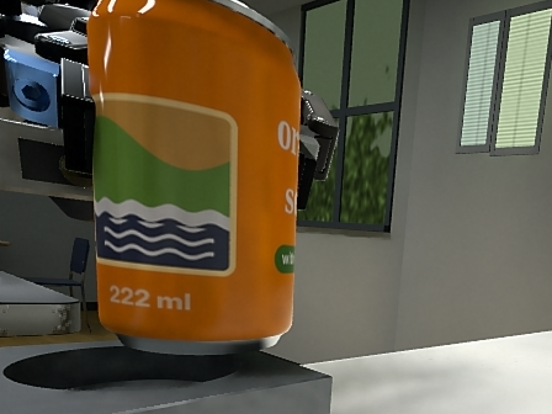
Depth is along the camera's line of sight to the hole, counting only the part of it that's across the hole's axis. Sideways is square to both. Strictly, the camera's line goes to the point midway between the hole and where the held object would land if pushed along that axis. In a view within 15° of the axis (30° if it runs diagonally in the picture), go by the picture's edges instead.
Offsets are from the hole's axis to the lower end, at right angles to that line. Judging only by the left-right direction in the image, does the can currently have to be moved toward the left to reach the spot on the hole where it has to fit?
Yes
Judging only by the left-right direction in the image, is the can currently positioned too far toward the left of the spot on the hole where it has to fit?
No
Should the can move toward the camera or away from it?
toward
